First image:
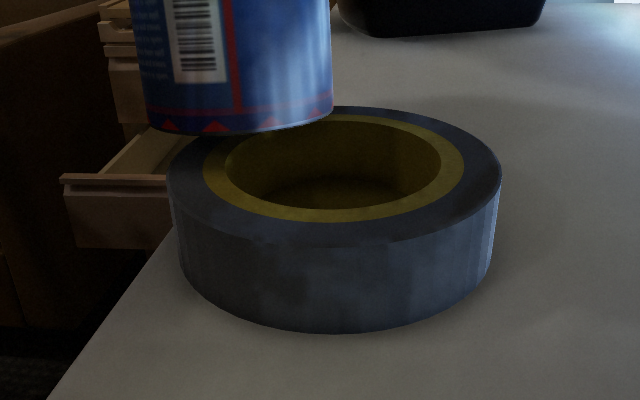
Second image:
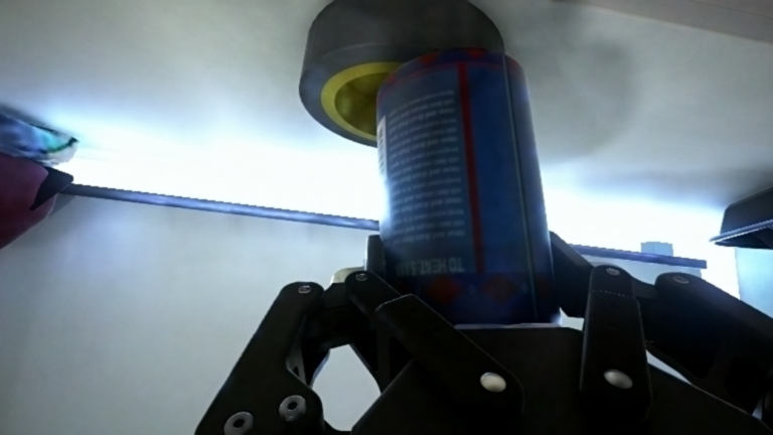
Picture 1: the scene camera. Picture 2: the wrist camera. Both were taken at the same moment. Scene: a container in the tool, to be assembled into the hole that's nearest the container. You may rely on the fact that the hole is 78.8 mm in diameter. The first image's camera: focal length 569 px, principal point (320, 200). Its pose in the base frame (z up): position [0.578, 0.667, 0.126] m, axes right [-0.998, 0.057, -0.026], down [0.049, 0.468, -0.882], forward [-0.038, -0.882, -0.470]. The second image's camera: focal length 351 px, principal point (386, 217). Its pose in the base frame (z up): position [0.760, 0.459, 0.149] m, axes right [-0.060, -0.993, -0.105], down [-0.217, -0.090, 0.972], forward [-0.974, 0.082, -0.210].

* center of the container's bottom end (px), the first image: (242, 114)
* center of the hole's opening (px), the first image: (332, 157)
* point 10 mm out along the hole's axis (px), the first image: (331, 132)
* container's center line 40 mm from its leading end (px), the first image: (232, 9)
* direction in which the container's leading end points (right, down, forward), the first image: [0.05, 0.94, 0.35]
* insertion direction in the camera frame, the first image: [0.03, 0.88, 0.47]
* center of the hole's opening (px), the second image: (399, 112)
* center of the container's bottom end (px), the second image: (449, 97)
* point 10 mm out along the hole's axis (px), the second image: (397, 127)
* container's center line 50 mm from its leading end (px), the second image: (456, 192)
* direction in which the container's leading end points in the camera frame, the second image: [-0.03, -0.97, 0.24]
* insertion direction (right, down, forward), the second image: [0.11, -0.97, 0.21]
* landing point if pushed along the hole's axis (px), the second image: (450, 82)
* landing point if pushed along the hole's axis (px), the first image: (244, 135)
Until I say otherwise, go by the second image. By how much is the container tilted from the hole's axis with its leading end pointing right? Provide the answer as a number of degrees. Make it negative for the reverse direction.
-7.7
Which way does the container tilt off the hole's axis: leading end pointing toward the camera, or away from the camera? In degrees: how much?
away, 1.3°
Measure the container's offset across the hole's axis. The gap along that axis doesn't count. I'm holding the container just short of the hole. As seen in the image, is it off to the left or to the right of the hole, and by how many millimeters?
To the right, 27 mm
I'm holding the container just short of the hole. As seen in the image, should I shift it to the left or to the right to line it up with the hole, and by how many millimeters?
To the left, 27 mm
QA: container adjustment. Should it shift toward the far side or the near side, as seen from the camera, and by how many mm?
Far side, 34 mm
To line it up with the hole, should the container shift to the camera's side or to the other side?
the other side
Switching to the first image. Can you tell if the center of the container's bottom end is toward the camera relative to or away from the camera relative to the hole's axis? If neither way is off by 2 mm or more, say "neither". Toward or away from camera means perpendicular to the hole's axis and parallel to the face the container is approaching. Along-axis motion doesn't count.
away
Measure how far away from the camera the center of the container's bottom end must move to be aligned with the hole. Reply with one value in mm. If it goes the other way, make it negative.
-28
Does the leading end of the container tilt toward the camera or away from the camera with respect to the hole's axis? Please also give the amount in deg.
toward, 7.7°
